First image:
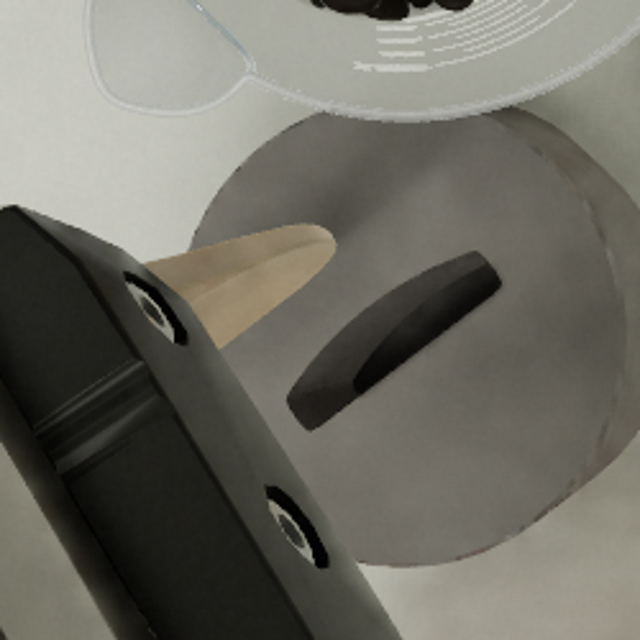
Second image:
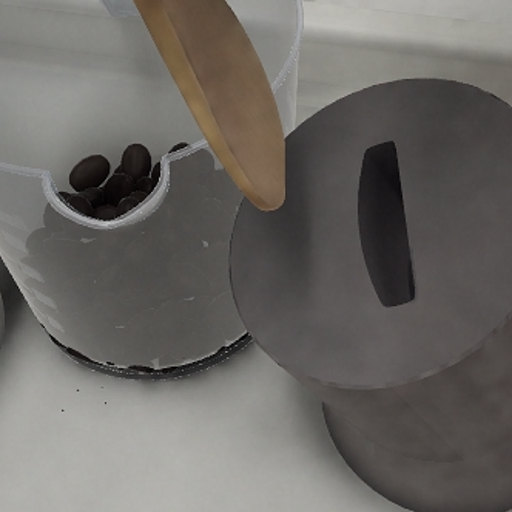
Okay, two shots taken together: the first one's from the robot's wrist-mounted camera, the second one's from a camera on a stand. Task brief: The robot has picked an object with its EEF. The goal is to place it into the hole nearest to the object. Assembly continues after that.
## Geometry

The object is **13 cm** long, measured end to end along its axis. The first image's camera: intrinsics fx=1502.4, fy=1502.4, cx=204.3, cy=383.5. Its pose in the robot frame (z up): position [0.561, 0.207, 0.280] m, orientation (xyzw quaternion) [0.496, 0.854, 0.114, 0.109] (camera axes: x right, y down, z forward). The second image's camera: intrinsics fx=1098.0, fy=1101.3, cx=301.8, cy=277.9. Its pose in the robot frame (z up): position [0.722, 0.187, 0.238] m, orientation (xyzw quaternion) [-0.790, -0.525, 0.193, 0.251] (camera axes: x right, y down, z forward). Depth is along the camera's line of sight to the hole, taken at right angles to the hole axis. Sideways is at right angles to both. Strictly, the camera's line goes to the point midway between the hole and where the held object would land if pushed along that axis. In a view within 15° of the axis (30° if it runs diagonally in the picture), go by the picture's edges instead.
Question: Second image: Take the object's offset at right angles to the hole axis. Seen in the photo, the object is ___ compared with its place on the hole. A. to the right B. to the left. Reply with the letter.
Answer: B

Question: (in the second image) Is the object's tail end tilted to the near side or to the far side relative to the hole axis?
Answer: far side

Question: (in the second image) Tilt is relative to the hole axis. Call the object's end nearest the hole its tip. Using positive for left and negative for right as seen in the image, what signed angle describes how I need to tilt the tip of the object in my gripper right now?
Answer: -5°

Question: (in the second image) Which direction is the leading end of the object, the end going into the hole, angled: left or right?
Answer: left
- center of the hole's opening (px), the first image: [384, 335]
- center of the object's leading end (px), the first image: [258, 308]
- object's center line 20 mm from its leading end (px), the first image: [209, 309]
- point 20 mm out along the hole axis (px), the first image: [335, 344]
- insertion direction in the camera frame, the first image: [0.42, -0.08, 0.91]
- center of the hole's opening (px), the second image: [381, 223]
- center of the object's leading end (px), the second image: [280, 174]
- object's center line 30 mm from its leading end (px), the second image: [200, 50]
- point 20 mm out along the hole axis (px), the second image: [340, 169]
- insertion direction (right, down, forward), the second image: [0.41, 0.42, 0.81]
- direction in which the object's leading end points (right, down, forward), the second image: [0.37, 0.53, 0.76]
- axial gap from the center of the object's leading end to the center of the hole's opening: 27.5 mm
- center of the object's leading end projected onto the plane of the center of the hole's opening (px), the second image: [343, 248]
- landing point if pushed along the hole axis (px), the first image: [334, 301]
